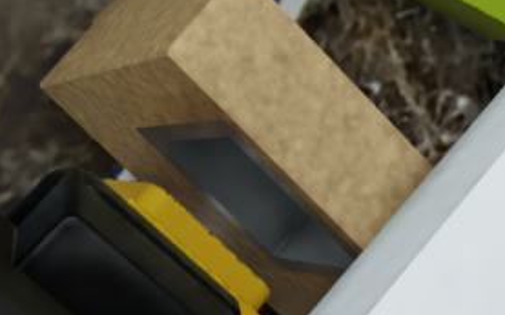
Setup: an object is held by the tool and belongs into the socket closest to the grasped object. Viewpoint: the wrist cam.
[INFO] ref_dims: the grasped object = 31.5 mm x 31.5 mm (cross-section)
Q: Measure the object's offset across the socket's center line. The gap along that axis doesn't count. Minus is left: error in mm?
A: -6 mm

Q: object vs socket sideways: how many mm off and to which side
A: 6 mm, left

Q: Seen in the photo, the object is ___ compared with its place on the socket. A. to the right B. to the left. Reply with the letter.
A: B

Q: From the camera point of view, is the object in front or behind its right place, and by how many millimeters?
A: In front, 11 mm
